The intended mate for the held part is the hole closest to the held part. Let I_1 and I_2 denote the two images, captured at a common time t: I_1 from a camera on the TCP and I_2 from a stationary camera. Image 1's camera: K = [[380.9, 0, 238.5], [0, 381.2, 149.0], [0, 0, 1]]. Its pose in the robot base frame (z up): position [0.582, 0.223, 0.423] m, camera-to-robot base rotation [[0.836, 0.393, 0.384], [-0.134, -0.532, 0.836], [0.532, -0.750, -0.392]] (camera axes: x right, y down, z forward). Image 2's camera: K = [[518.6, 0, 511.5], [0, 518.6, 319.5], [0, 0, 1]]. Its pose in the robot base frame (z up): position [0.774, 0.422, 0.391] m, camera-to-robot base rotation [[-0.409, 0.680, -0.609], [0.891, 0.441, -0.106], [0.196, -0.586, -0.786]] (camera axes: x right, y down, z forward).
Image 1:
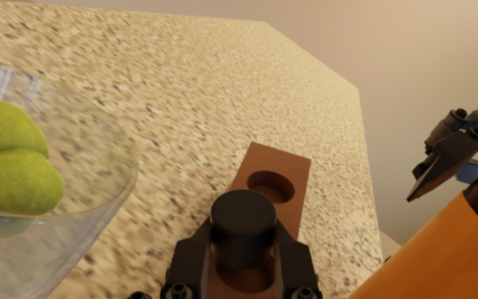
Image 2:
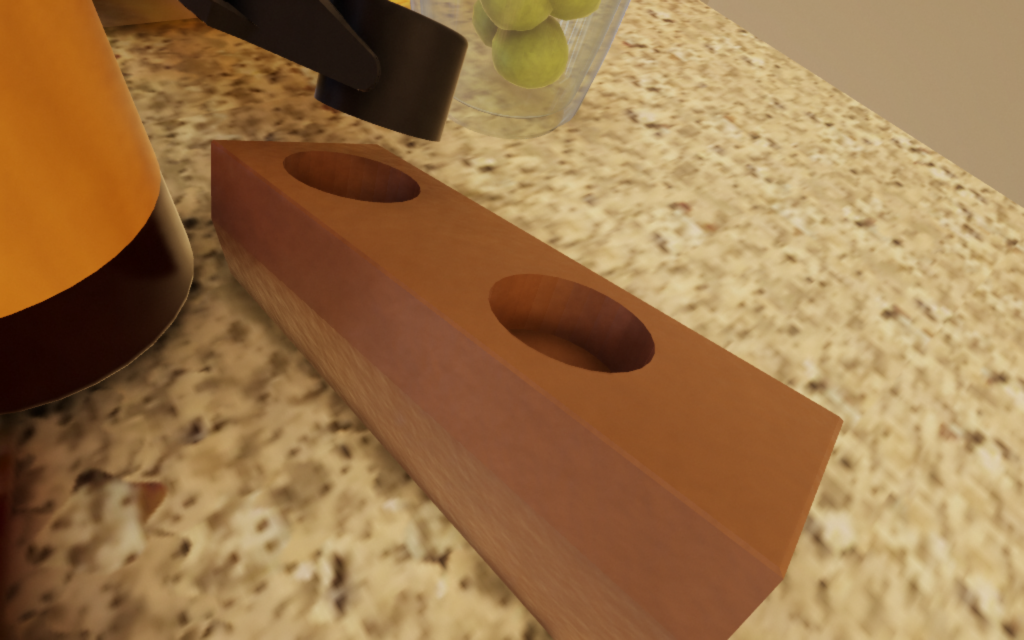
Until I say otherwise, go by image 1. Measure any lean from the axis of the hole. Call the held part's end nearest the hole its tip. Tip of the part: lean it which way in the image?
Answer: Left
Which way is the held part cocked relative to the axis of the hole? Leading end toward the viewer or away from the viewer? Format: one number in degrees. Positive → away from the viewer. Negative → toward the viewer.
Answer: 2
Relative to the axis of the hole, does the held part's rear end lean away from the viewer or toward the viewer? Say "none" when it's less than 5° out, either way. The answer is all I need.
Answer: none
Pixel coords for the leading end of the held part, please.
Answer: (241, 244)
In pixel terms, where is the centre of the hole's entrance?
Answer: (246, 265)
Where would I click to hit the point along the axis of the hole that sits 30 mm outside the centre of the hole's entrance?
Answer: (258, 225)
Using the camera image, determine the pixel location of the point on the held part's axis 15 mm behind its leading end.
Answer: (242, 223)
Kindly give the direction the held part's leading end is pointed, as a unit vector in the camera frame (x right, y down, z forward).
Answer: [-0.03, 0.82, 0.57]
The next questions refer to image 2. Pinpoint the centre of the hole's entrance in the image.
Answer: (354, 175)
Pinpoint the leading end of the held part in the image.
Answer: (379, 119)
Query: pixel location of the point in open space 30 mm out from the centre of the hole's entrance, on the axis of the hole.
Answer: (372, 46)
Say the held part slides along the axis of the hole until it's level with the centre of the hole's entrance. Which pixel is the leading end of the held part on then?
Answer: (371, 174)
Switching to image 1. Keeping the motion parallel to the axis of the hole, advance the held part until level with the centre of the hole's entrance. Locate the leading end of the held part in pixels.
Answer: (236, 262)
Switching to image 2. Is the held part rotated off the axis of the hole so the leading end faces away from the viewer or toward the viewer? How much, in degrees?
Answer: Toward, 7°
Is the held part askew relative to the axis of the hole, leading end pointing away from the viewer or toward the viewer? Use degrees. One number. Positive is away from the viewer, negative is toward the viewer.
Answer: -7
